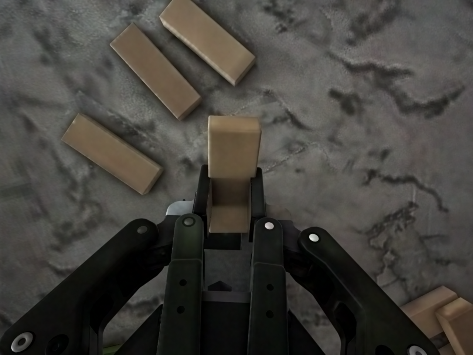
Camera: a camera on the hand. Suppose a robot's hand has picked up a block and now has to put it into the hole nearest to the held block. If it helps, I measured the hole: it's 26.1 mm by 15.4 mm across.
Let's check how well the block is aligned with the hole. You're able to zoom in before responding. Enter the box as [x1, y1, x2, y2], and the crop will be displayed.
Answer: [100, 60, 340, 300]
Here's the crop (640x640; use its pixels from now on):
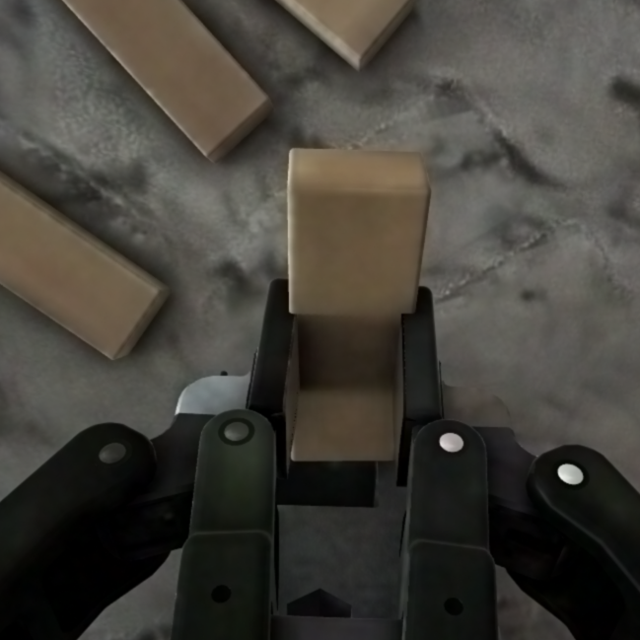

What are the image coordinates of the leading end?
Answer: (342, 438)

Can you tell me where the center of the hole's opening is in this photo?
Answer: (325, 481)

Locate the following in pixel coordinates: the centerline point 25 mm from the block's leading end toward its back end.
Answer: (346, 366)

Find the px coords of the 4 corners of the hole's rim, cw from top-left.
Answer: (274, 456), (377, 459), (379, 507), (268, 504)

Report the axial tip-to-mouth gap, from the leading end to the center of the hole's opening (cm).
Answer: 0.76

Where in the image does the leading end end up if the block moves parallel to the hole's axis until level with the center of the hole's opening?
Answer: (341, 460)

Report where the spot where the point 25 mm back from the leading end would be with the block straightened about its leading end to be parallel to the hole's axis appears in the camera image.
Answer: (346, 359)

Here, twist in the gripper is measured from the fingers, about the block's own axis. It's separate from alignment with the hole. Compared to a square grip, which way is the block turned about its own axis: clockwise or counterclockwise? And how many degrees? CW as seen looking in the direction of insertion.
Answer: 4 deg counterclockwise

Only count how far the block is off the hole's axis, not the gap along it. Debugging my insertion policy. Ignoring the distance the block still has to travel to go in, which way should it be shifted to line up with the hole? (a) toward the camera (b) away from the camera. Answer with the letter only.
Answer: a

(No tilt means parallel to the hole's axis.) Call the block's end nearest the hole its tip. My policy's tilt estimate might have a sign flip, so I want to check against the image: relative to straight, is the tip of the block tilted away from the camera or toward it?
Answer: The tip is tilted away from the camera.

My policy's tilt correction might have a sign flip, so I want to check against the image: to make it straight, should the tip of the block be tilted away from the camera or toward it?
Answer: The tip should be tilted toward the camera.

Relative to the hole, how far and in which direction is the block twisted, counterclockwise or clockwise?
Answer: It's twisted 3° counterclockwise.

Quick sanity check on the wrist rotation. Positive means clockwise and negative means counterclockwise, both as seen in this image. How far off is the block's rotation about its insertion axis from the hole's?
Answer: -3°

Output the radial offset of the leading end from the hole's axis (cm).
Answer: 0.81
